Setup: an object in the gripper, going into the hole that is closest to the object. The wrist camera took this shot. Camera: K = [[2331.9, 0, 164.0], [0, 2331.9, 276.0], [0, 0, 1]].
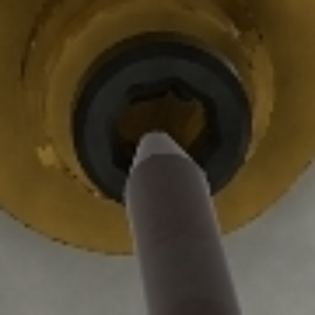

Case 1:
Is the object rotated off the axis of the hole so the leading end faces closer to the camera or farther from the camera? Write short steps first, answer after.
If it were straight, the object would be seen about 21° from end-on
It's seen about 23° from end-on
Its back end leans 23 - 21 = 2° farther from the camera, so its leading end points closer to the camera
Answer: closer
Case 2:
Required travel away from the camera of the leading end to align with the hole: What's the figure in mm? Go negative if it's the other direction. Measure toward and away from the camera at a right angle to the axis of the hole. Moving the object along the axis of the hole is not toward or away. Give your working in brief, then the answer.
Leading end at [156, 147], hole at [163, 132]
Gap along the axis ≈ 6.5 mm
Pushed straight in, it lands at [150, 124]
Its miss has a component of 11.2 px closer to the camera
Scale that way ≈ 9.52 px/mm
Offset = 11.2 / 9.52 = 1.2 mm
Answer: +1.2
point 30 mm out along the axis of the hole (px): [194, 249]
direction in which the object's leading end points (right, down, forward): [-0.09, -0.43, 0.90]
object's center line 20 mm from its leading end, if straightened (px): [176, 225]
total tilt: 2°
